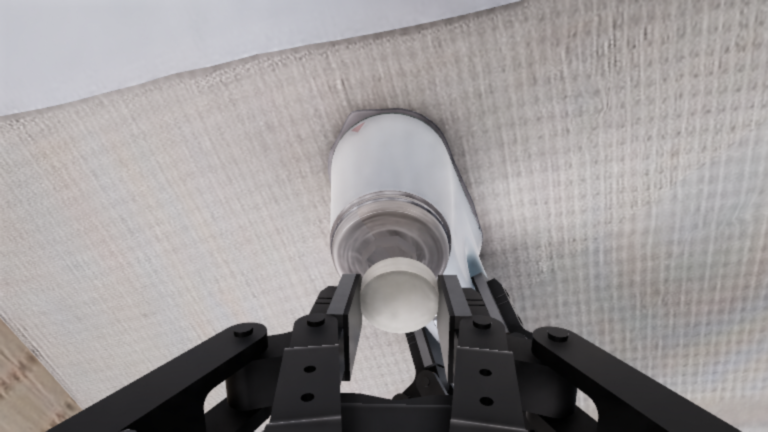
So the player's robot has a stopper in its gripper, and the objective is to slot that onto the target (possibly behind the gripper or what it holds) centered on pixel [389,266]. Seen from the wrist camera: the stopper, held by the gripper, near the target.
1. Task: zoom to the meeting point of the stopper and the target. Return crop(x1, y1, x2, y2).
crop(320, 210, 470, 360)
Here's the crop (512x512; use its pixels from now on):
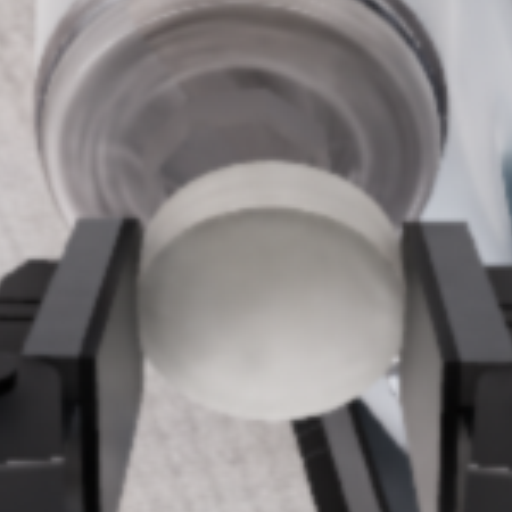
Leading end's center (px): (270, 272)
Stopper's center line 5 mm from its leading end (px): (270, 300)
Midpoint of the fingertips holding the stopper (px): (269, 325)
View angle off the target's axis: 36°
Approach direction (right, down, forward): [0.03, -0.49, 0.87]
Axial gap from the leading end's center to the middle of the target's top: 18.4 mm
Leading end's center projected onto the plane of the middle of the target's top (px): (270, 177)
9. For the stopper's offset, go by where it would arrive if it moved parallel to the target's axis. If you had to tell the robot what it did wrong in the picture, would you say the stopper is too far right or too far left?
I'd say it's too far right.
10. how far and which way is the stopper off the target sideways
4.0 mm right
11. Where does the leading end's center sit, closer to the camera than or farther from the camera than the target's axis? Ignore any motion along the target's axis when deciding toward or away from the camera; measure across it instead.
Closer
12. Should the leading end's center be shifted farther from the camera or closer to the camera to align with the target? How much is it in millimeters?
2.4 mm farther
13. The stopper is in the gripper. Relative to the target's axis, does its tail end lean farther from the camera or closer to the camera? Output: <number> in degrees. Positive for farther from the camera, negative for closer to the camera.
-1
